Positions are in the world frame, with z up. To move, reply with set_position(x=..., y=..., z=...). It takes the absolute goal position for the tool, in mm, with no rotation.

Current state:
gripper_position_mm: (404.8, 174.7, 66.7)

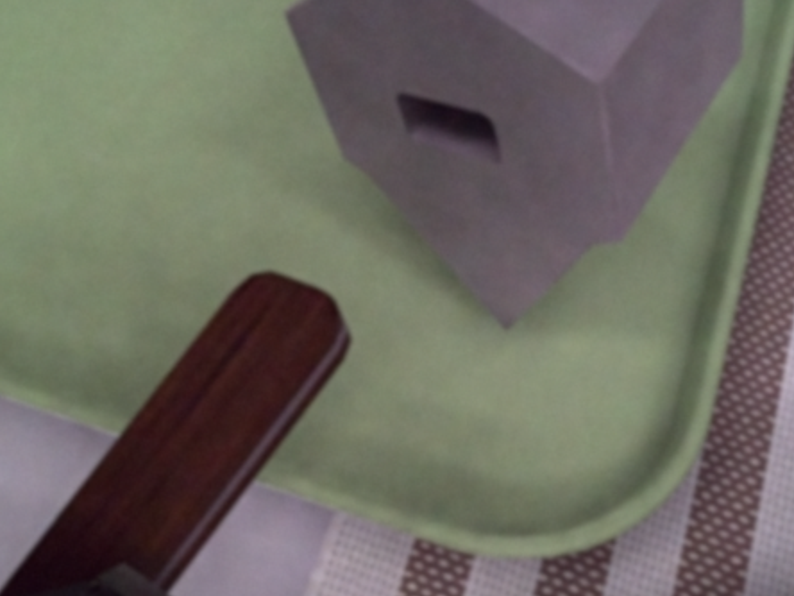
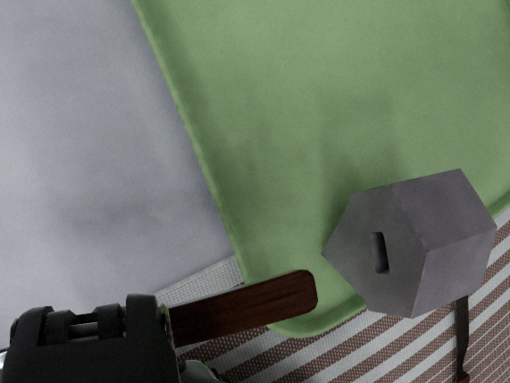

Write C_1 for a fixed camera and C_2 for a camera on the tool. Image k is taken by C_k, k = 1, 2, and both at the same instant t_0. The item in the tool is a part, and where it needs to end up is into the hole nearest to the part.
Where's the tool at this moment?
(404.8, 174.7, 66.7)
